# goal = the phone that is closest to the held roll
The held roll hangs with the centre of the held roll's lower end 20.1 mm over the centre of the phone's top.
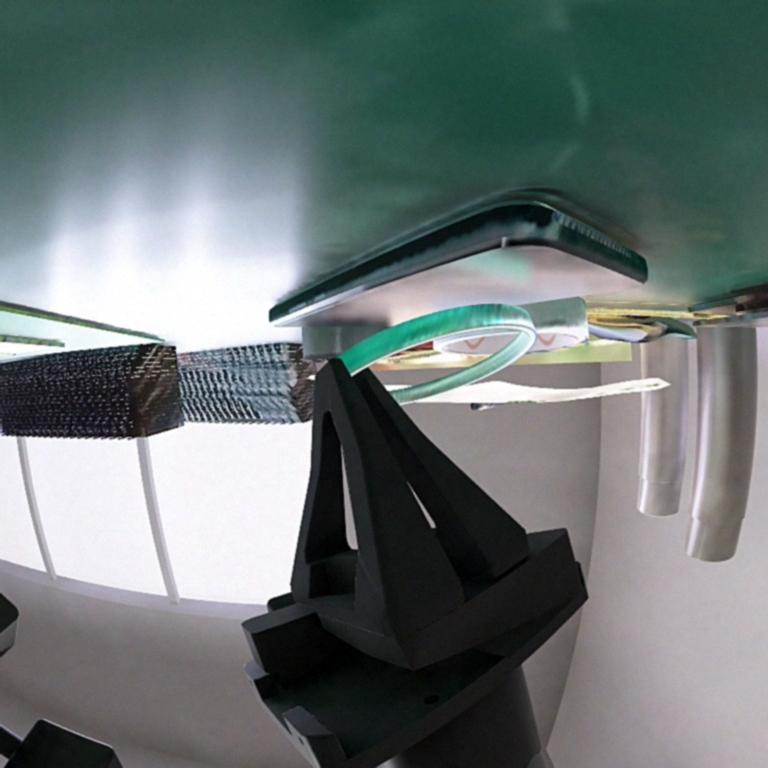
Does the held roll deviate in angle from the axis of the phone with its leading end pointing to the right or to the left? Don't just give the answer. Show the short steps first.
Leading end at [428, 357]
10 mm back along its center line: [436, 382]
If it were straight, that would be at [429, 384]
The difference has a component of 6.6 px to the right
At about 2.65 px/mm, that's 6.6 / 2.65 = 2.5 mm
Its back end leans asin(2.5 / 10) = 14° that way, so its leading end points to the left
=> Left
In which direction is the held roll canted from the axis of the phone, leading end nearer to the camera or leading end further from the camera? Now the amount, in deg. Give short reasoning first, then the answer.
If it were straight, the held roll would be seen about 89° from end-on
It's seen about 73° from end-on
Its back end leans 89 - 73 = 16° nearer to the camera, so its leading end points further from the camera
=> Further, 16°
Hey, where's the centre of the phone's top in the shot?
[421, 305]
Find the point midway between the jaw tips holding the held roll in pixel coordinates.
[336, 364]
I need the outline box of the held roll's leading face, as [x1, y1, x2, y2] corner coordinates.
[321, 303, 530, 395]
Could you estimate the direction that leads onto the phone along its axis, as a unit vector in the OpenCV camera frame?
[-0.05, -1.00, -0.05]
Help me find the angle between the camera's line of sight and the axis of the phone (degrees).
82°
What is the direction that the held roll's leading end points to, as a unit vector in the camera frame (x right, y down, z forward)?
[-0.26, -0.93, 0.26]
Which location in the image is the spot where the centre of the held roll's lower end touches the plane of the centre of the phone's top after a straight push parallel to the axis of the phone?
[425, 305]
